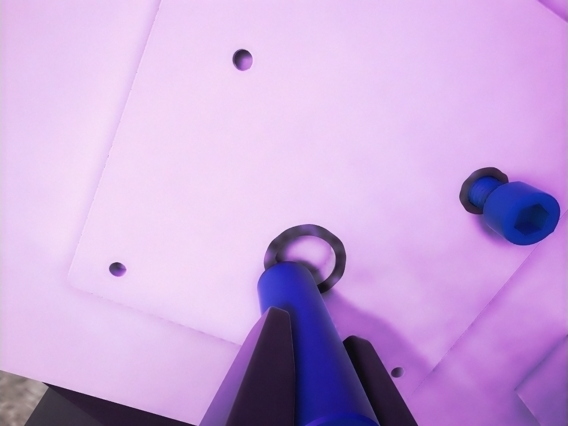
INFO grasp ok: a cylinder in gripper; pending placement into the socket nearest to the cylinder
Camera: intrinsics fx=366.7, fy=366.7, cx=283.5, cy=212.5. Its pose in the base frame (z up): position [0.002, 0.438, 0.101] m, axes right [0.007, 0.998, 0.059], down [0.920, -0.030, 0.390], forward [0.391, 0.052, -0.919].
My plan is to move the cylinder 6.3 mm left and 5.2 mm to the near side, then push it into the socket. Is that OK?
No. That move goes the wrong way. Tilt the cylinder's tail end 6 degrees left and 3 degrees to the far side, pivoting on its leading end. Shift the cylinder 6.3 mm right and 5.2 mm to the near side. Then push it straight in.

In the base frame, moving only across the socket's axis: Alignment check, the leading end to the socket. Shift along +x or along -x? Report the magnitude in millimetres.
-x, 6.0 mm

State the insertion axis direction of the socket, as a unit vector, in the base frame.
[0.00, 0.00, -1.00]

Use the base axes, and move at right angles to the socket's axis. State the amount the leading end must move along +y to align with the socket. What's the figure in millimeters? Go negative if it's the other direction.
+5.5

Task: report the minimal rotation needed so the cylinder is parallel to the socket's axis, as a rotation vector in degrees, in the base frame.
[5, 4, 0]

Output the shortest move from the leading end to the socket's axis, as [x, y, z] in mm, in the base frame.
[-6.0, 5.5, 0.0]

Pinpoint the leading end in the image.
[285, 286]

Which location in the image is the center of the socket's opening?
[305, 263]

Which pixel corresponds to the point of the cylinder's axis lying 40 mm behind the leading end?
[321, 406]

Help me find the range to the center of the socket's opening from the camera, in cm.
10.0 cm

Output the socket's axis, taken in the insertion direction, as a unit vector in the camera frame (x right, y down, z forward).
[-0.06, -0.39, 0.92]

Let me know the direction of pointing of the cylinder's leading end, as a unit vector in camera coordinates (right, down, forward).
[-0.15, -0.32, 0.94]

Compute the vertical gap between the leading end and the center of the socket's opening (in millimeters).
1.6 mm

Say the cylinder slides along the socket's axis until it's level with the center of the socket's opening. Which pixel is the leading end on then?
[285, 282]
